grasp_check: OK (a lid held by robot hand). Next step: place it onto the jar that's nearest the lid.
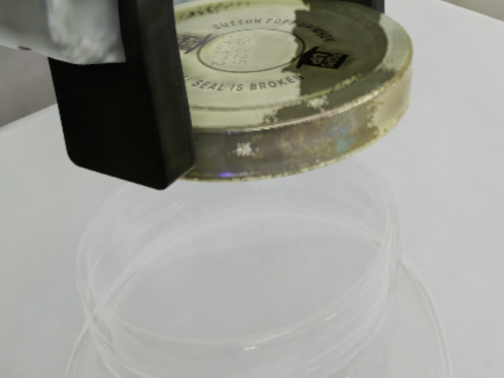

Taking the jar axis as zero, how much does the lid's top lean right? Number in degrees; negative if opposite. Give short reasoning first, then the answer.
Leading end at (257,92)
10 mm back along its center line: (253,49)
If it were straight, that would be at (252,50)
The difference has a component of 1.0 px right
At about 5.03 px/mm, that's 1.0 / 5.03 = 0.2 mm
Its top leans asin(0.2 / 10) = 1° that way, so its leading end points left
=> 1
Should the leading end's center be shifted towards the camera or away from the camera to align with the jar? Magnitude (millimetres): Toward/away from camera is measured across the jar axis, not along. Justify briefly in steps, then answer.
Leading end at (257,92), jar at (243,219)
Gap along the axis ≈ 15.7 mm
Pushed straight on, it lands at (264,153)
Its miss has a component of 61.7 px away from the camera
Scale that way ≈ 3.02 px/mm
Offset = 61.7 / 3.02 = 20.4 mm
=> 20.4 mm towards
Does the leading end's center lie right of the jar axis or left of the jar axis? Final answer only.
right
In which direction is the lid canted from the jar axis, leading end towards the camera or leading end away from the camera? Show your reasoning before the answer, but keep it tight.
Leading end at (257,92)
10 mm back along its center line: (253,49)
If it were straight, that would be at (252,50)
The difference has a component of 1.5 px away from the camera
At about 2.3 px/mm, that's 1.5 / 2.3 = 0.7 mm
Its top leans asin(0.7 / 10) = 4° that way, so its leading end points towards the camera
=> towards
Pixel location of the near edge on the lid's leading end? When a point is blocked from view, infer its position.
(271,180)
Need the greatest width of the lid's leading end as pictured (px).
327
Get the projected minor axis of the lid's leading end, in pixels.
149
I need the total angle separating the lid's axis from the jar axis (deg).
4
